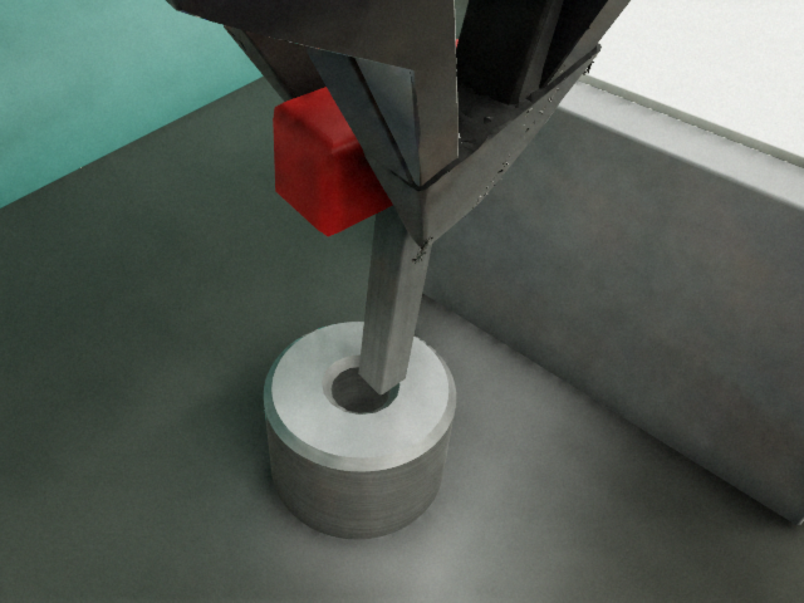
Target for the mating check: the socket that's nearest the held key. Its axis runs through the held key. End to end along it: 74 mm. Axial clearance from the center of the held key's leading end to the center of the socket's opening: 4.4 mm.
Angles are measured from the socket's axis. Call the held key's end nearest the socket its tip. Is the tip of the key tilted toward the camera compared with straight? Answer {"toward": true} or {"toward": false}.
{"toward": false}
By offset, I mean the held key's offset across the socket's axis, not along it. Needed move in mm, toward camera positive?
-1.3 mm
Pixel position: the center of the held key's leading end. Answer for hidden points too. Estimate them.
(381, 376)
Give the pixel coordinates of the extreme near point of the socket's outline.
(359, 412)
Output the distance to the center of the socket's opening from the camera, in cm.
15.8 cm
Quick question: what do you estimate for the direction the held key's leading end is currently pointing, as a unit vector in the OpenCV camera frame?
[-0.11, 0.66, 0.74]
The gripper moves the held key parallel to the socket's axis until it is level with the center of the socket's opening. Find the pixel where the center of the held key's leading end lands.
(381, 389)
